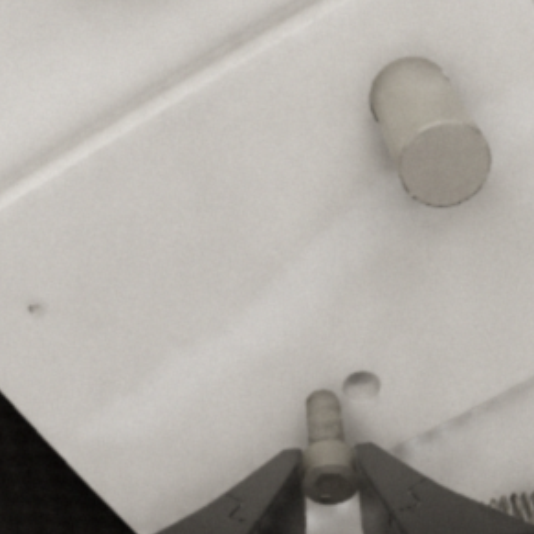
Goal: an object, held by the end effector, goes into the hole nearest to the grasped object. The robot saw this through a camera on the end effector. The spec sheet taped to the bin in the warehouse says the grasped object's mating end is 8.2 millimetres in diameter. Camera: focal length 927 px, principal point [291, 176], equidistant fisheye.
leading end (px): [322, 402]
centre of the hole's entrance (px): [361, 387]
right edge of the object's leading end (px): [340, 400]
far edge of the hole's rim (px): [363, 401]
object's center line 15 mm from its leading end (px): [326, 444]
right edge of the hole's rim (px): [380, 384]
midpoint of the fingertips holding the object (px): [334, 458]
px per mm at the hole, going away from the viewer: 3.3
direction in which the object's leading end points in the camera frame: [-0.04, -0.42, 0.91]
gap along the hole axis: 1 mm
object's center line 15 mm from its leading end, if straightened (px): [327, 443]
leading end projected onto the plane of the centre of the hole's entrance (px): [322, 399]
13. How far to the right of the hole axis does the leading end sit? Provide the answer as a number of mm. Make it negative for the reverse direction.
-10
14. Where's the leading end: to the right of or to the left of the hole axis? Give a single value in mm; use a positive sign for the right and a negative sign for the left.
-10
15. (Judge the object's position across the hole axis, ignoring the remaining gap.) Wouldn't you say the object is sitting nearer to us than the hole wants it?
No
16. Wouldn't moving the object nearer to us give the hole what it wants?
Yes
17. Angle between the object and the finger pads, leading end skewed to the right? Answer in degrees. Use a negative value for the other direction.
-2
